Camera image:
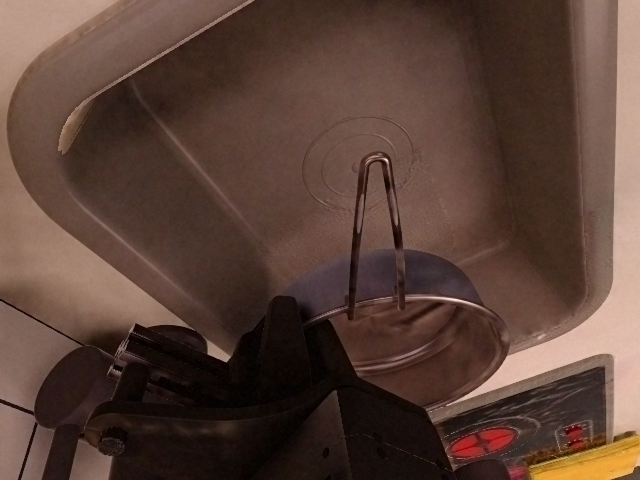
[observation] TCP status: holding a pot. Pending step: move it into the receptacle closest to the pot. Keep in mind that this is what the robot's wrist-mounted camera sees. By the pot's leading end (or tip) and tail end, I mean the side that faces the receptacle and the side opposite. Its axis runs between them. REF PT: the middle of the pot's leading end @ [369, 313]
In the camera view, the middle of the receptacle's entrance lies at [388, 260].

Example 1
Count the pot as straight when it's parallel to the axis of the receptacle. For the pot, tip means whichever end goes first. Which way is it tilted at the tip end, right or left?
right
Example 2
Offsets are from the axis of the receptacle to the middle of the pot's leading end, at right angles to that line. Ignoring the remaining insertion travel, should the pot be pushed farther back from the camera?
No.
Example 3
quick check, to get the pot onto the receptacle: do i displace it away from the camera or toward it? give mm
toward the camera, 22 mm
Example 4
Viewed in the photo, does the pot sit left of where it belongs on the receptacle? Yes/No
Yes
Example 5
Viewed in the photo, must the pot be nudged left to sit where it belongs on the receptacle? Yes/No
No
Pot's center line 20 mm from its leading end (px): [378, 354]
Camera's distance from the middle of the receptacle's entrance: 18.6 cm
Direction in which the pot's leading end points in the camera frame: [-0.11, -0.71, 0.70]
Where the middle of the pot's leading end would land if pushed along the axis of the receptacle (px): [365, 300]
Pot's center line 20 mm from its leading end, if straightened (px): [380, 353]
